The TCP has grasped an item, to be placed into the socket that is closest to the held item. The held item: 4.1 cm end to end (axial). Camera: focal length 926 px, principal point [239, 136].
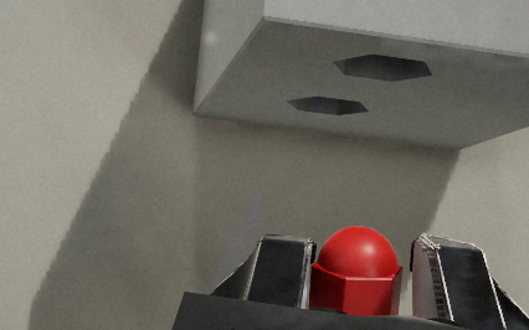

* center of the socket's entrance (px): [383, 68]
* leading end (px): [360, 227]
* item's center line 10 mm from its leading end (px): [355, 284]
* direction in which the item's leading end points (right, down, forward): [0.06, -0.99, -0.16]
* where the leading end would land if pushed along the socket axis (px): [373, 53]
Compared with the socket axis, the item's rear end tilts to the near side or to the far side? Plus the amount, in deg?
19 degrees to the far side
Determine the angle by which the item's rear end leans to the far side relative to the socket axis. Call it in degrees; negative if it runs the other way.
19
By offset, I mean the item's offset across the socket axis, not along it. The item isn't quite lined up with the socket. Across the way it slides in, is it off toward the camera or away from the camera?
toward
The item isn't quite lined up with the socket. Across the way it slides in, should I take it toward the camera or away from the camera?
away
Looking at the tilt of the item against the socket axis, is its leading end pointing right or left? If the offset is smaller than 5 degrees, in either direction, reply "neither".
neither
